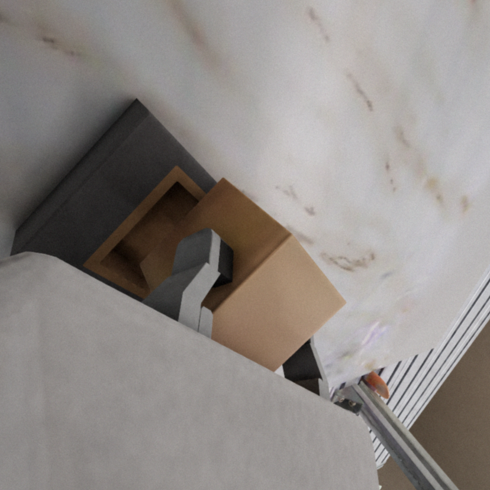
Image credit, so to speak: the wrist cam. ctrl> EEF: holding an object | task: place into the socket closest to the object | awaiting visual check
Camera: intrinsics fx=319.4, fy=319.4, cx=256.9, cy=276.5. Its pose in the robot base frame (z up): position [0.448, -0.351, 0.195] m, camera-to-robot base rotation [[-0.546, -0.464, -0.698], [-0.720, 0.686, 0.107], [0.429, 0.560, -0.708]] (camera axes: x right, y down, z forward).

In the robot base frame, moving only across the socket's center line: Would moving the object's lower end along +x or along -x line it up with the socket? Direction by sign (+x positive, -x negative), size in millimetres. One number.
4.2
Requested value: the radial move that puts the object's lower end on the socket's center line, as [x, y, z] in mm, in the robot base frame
[4.2, 18.8, 0.0]
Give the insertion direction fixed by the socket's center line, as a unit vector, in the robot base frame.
[0.00, 0.00, -1.00]
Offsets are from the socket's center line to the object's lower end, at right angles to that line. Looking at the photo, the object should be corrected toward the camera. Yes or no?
No
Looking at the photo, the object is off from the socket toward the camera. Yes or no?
Yes
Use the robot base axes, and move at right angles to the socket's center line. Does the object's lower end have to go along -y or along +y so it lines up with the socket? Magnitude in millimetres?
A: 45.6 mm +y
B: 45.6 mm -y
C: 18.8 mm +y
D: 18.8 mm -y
C
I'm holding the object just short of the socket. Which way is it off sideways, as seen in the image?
Right.
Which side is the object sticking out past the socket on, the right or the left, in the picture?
right
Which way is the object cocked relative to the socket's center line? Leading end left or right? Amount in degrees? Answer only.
2° left
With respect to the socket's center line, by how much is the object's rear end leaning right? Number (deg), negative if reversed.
2
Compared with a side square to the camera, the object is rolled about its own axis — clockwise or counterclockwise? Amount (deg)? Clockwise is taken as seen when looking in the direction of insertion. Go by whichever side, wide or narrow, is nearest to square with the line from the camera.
9° counterclockwise
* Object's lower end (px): (217, 253)
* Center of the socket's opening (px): (179, 253)
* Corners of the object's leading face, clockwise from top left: (222, 176), (282, 244), (213, 312), (137, 264)
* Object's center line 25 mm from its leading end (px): (236, 277)
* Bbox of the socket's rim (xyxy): [97, 180, 246, 309]
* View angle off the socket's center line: 34°
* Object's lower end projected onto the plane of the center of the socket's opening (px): (205, 235)
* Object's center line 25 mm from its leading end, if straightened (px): (234, 279)
